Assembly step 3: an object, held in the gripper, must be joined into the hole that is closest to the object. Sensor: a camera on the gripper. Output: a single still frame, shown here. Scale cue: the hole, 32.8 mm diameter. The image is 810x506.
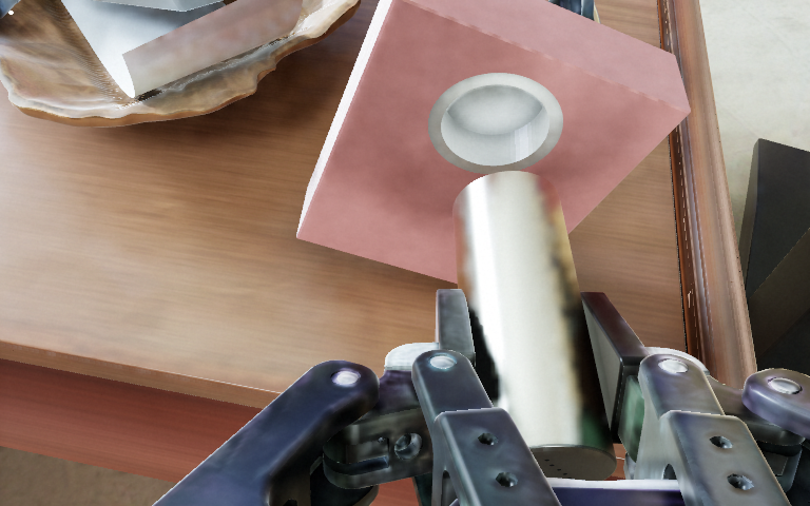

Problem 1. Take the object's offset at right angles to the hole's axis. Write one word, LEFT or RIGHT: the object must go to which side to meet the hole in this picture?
LEFT
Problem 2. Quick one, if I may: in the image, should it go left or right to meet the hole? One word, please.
left
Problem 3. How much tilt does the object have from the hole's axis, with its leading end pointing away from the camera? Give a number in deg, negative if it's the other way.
1
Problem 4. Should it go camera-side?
Yes.
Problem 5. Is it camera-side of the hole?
No.
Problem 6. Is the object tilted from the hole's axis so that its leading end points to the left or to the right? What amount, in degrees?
5° left
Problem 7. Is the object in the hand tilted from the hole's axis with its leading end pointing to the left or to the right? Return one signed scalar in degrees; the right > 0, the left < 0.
-5
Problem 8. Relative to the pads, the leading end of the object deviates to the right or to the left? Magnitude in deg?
1° left
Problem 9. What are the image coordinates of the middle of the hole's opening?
x=494, y=127
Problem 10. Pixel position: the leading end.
x=505, y=209
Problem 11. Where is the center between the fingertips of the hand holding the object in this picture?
x=517, y=321
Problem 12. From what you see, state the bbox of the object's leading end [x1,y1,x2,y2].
[452, 170, 559, 242]
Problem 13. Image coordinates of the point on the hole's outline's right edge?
x=549, y=125
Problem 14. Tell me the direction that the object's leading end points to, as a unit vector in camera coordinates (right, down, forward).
[-0.01, -0.79, 0.62]
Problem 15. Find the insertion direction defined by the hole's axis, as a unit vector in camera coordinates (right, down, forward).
[0.08, -0.80, 0.59]
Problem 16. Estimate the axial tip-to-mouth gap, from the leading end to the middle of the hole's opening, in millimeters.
24.6
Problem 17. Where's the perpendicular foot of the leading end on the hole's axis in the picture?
x=495, y=187
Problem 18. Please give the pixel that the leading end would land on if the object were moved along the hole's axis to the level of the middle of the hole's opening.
x=504, y=150
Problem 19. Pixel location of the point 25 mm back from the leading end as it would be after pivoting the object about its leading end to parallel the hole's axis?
x=507, y=279
